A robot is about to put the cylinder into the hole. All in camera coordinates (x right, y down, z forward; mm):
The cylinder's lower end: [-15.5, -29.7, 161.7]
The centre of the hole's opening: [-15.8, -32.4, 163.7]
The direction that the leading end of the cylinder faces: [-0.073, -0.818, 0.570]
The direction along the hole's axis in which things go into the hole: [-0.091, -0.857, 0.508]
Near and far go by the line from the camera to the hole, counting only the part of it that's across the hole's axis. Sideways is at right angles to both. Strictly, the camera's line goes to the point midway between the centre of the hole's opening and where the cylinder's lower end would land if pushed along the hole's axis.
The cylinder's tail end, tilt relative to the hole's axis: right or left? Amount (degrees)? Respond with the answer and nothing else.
1 degree left
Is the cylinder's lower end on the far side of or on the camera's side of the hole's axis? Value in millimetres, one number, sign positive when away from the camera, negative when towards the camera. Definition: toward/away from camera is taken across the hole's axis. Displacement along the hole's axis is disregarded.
-0.4
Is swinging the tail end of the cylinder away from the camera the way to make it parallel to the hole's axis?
Yes
